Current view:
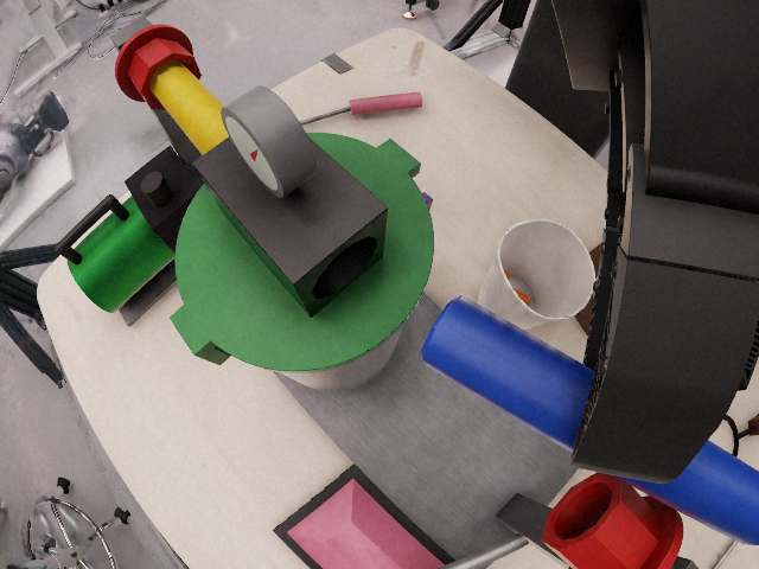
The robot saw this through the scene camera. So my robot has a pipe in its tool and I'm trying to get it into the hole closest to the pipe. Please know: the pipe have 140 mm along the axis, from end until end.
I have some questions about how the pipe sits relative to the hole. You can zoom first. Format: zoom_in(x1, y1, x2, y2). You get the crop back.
zoom_in(270, 80, 670, 480)
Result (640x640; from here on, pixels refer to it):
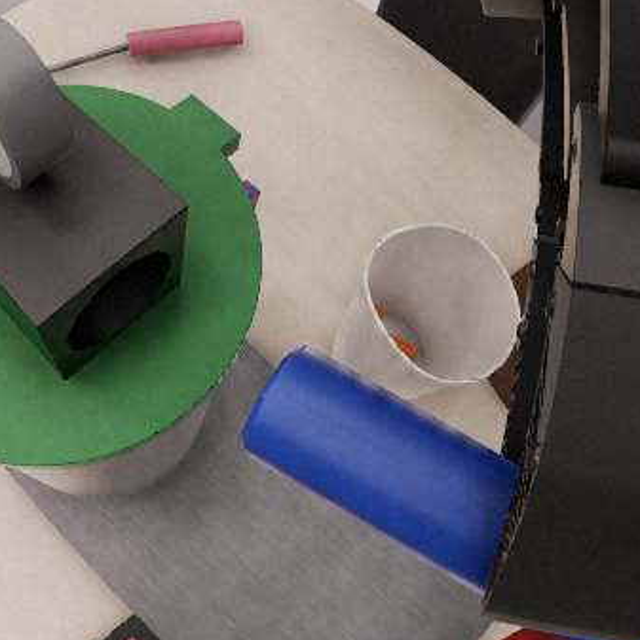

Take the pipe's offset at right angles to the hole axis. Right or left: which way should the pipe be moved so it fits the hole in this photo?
left

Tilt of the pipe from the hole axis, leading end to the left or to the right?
left

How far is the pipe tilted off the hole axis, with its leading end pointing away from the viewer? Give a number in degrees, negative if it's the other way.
+8.5

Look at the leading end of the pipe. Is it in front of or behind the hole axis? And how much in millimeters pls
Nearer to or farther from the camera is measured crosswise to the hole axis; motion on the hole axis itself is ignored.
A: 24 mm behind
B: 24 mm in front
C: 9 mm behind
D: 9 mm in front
D

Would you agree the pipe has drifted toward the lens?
Yes

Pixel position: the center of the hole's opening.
[120, 302]

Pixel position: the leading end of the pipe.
[270, 396]

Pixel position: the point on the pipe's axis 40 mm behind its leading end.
[453, 503]

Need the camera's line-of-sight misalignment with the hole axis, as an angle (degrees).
71.3 degrees

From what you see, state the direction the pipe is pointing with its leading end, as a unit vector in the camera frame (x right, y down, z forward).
[-0.81, -0.47, 0.36]

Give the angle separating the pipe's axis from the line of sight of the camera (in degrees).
79.9 degrees

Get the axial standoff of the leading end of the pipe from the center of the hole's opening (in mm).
37 mm

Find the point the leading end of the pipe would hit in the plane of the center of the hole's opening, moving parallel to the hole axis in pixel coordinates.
[138, 264]
